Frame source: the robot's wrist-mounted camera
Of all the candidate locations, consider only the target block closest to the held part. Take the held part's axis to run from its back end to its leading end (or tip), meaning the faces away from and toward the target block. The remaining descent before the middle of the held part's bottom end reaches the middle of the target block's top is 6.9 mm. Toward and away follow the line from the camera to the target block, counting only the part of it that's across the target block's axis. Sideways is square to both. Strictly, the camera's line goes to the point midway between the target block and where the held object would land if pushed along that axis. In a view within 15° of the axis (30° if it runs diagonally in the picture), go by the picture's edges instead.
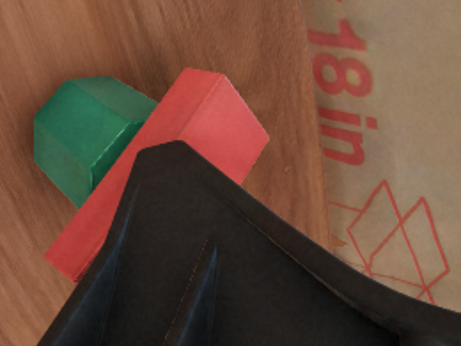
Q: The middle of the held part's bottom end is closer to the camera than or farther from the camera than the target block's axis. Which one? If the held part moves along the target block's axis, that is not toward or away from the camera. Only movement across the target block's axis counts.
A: closer
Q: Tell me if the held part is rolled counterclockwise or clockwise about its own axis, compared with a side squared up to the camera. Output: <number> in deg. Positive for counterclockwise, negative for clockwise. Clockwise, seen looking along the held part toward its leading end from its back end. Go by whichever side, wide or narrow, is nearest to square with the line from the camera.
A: -13
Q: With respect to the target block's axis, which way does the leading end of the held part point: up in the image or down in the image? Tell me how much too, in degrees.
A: 9° down
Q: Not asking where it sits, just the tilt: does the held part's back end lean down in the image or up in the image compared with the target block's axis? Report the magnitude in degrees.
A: 9° up
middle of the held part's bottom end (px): (147, 187)
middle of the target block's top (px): (150, 181)
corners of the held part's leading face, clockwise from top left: (184, 65), (233, 127), (110, 301), (40, 256)
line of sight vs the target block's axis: 43°
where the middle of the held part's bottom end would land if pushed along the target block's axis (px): (133, 176)
